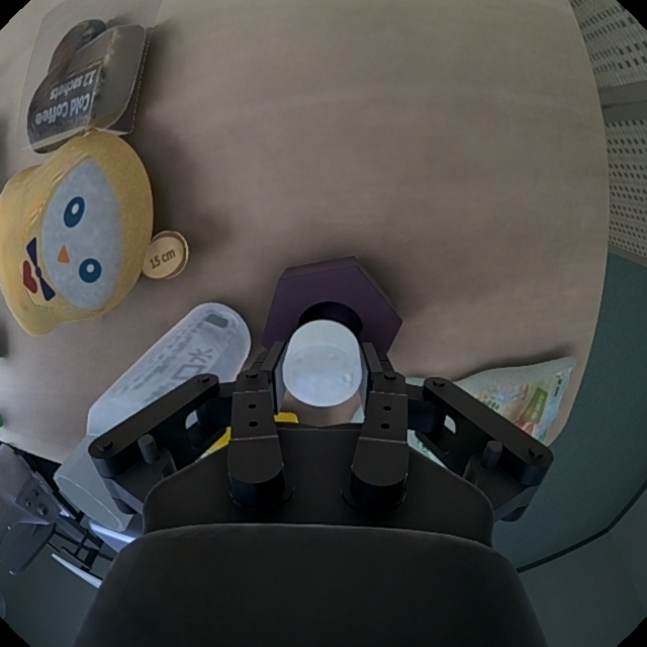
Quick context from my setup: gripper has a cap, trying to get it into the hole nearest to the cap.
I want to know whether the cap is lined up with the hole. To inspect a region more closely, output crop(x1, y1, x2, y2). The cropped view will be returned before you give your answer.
crop(270, 260, 400, 390)
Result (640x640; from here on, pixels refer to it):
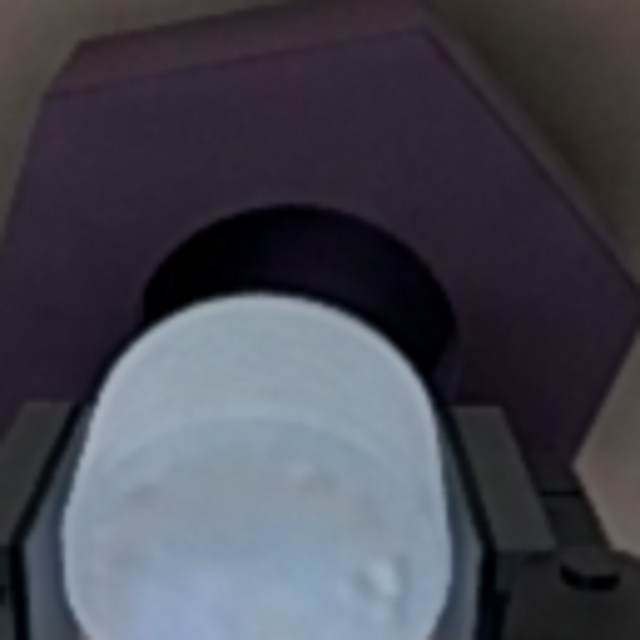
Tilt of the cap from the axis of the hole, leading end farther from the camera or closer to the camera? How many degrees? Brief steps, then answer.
Leading end at [264, 446]
20 mm back along its center line: [255, 551]
If it were straight, that would be at [254, 548]
The difference has a component of 3.0 px farther from the camera
At about 8.53 px/mm, that's 3.0 / 8.53 = 0.4 mm
Its rear end leans asin(0.4 / 20) = 1° that way, so its leading end points closer to the camera
Answer: Closer, 1°
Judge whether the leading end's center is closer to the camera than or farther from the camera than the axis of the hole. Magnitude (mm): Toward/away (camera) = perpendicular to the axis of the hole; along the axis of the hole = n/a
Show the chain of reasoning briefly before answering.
Leading end at [264, 446], hole at [294, 362]
Gap along the axis ≈ 12.1 mm
Pushed straight in, it lands at [270, 395]
Its miss has a component of 34.4 px farther from the camera
Scale that way ≈ 7.71 px/mm
Offset = 34.4 / 7.71 = 4.5 mm
Answer: Farther, 4.5 mm
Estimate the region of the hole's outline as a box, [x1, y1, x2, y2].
[128, 205, 461, 505]
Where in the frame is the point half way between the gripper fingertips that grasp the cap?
[259, 510]
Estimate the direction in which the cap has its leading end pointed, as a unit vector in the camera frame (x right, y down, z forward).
[0.05, -0.43, 0.90]
